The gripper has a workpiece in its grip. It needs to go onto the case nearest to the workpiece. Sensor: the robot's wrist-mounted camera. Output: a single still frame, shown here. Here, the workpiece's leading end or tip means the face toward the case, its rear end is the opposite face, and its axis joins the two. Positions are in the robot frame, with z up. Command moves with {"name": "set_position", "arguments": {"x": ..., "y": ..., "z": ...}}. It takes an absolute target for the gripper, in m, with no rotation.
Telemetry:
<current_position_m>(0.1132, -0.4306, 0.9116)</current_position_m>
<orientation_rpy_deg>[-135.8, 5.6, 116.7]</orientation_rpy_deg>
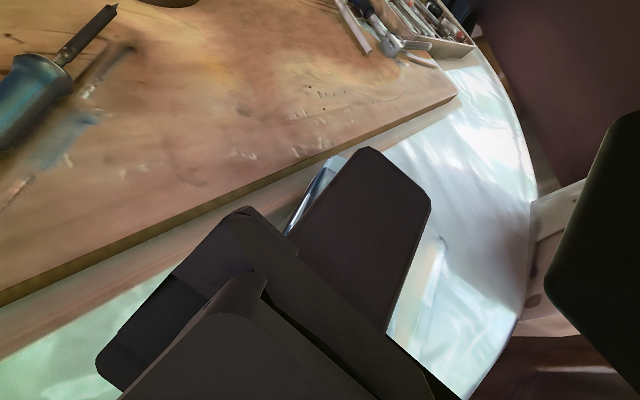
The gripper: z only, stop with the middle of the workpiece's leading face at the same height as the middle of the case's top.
{"name": "set_position", "arguments": {"x": 0.1132, "y": -0.4306, "z": 0.8830}}
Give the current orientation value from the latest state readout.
[-135.8, 5.6, 116.7]
